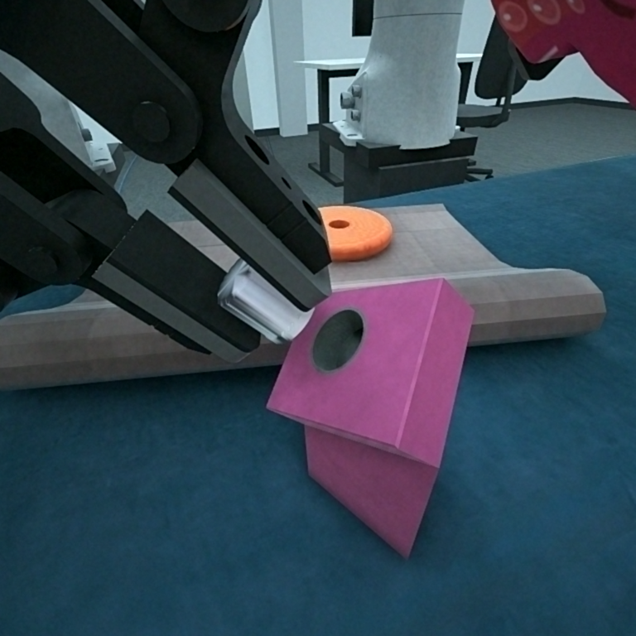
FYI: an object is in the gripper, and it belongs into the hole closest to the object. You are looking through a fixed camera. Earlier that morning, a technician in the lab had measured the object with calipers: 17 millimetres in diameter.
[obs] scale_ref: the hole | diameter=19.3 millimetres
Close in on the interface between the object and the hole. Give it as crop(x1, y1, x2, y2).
crop(190, 210, 420, 440)
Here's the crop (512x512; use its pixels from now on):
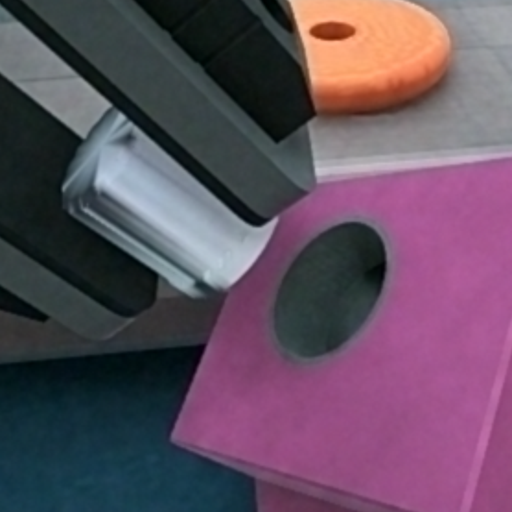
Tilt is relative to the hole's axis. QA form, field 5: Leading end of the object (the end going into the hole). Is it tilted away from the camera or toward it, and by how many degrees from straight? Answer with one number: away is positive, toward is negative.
-3°
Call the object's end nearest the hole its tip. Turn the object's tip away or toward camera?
away
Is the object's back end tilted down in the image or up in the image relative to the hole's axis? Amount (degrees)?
up, 1 degree
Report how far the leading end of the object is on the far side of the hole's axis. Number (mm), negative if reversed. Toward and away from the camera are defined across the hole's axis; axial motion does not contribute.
-1
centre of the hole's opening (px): (327, 287)
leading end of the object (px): (229, 232)
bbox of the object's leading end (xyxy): [181, 170, 282, 298]
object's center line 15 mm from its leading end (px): (125, 160)
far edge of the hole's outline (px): (291, 264)
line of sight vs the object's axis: 63 degrees
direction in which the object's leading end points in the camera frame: [0.70, 0.50, 0.51]
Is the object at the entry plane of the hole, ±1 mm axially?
no
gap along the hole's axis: 17 mm
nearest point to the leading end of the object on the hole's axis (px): (229, 223)
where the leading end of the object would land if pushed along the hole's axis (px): (328, 296)
